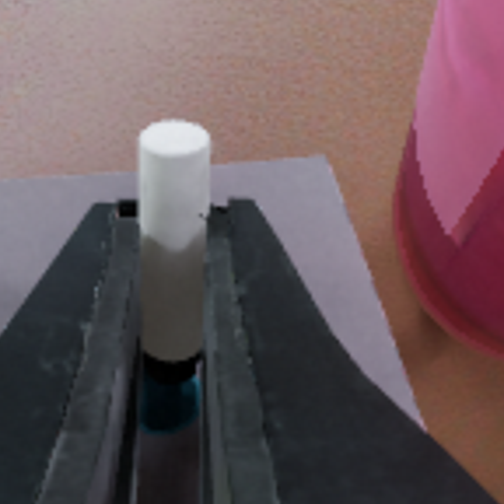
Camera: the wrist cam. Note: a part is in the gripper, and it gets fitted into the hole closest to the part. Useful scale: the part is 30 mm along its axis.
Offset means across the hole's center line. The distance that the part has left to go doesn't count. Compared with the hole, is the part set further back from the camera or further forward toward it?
Further forward

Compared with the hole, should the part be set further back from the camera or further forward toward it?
Further back

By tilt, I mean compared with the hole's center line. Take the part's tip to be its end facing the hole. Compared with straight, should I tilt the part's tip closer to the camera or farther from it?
Farther from the camera.

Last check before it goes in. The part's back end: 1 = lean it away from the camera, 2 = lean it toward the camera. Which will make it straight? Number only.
2
